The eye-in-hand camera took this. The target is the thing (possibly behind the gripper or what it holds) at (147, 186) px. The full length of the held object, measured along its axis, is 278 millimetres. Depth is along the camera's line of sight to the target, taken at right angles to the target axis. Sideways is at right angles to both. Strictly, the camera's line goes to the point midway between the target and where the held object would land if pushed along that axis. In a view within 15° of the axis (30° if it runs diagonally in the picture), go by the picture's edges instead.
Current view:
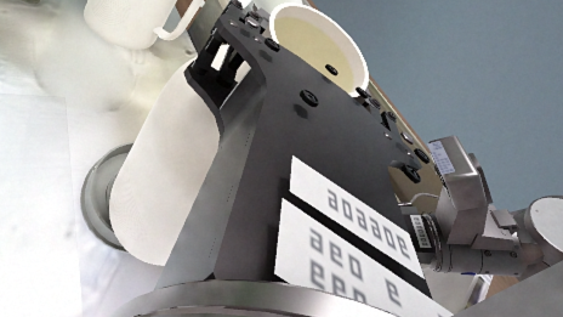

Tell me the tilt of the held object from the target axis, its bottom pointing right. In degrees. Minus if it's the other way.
+1
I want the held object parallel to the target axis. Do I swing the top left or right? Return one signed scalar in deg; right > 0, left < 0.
+1
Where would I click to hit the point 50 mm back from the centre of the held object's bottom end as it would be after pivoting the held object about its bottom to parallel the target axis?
[191, 179]
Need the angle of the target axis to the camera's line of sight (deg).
33°
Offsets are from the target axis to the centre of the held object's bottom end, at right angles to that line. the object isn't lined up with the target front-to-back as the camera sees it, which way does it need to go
back, away from the camera
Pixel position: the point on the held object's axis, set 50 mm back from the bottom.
[184, 186]
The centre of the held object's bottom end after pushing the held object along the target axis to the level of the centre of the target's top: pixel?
[165, 205]
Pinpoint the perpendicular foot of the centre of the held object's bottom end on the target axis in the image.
[152, 179]
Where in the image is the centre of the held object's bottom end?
[171, 199]
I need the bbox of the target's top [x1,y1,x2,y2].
[89, 140, 194, 241]
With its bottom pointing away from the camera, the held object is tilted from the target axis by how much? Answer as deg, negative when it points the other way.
+13
